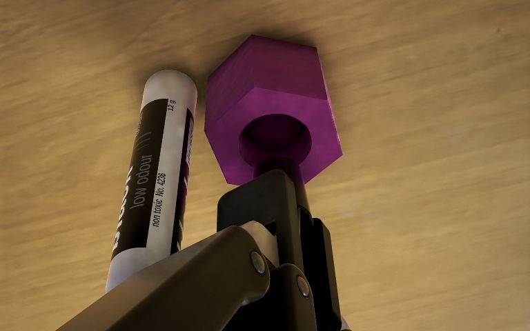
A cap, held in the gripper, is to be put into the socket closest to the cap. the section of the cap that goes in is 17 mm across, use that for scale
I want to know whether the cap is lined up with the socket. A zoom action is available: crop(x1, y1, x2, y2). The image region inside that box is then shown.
crop(190, 100, 330, 240)
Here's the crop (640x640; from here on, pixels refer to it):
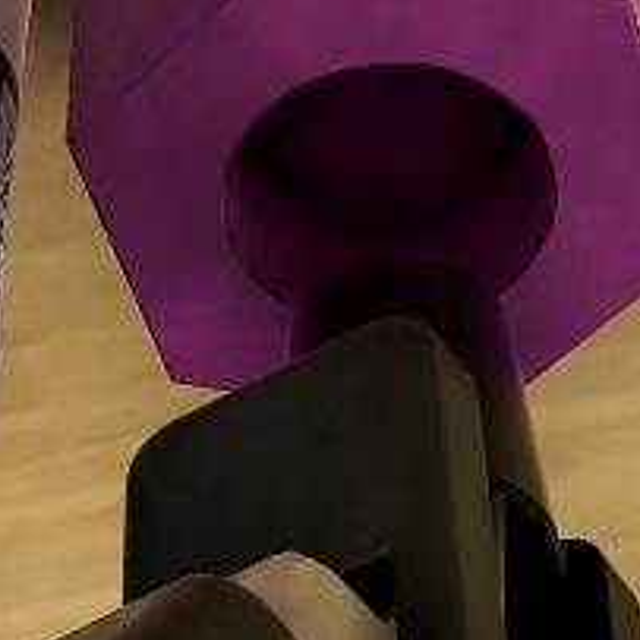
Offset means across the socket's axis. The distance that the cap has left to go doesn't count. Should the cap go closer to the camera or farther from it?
Closer
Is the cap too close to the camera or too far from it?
Too far
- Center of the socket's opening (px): (389, 202)
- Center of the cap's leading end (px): (400, 339)
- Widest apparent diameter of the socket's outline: 336 px
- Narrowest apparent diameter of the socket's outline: 266 px
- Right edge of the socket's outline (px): (558, 187)
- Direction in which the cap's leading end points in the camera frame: [-0.03, -0.64, 0.77]
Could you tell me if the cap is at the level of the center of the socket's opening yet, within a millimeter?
No
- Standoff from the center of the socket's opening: 5.2 mm
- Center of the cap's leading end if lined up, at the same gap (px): (393, 249)
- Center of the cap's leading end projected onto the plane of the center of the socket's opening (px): (396, 291)
